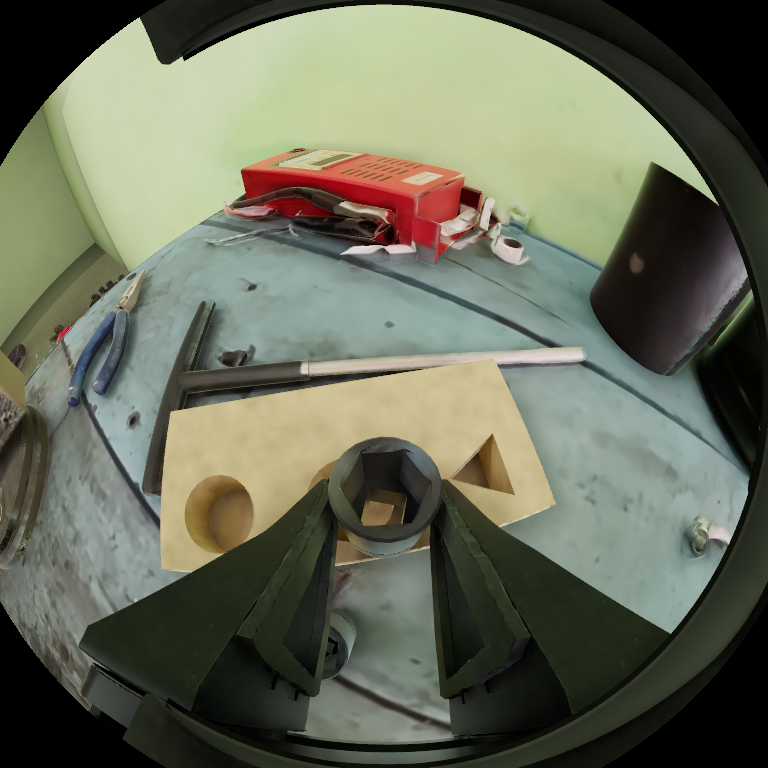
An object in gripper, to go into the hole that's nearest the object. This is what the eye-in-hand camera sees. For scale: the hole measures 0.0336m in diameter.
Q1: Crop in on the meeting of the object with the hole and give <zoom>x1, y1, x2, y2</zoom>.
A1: <zoom>270, 370, 530, 630</zoom>
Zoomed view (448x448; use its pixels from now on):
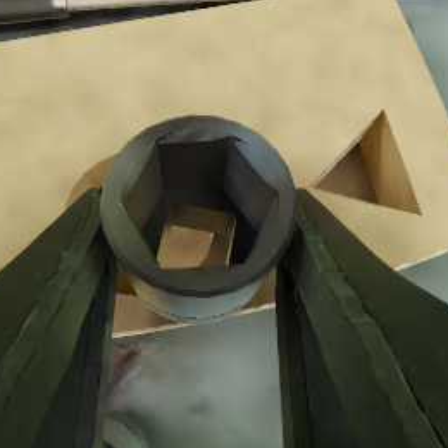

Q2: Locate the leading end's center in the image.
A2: (195, 258)

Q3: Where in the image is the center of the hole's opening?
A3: (137, 221)

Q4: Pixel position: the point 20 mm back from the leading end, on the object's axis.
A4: (197, 233)

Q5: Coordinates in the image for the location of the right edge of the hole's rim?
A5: (214, 222)

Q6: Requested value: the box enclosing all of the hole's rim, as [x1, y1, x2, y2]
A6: [62, 150, 214, 296]

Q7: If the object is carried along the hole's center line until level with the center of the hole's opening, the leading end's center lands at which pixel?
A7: (195, 261)

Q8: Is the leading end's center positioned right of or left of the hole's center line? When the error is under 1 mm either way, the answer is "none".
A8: Right

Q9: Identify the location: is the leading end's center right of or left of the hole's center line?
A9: Right

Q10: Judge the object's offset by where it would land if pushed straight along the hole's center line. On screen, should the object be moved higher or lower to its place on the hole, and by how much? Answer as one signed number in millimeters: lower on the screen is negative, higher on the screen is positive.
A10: +8.9 mm

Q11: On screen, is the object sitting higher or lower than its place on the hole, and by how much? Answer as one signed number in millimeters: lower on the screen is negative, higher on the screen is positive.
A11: -8.9 mm

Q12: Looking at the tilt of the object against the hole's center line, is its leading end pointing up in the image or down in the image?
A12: Down
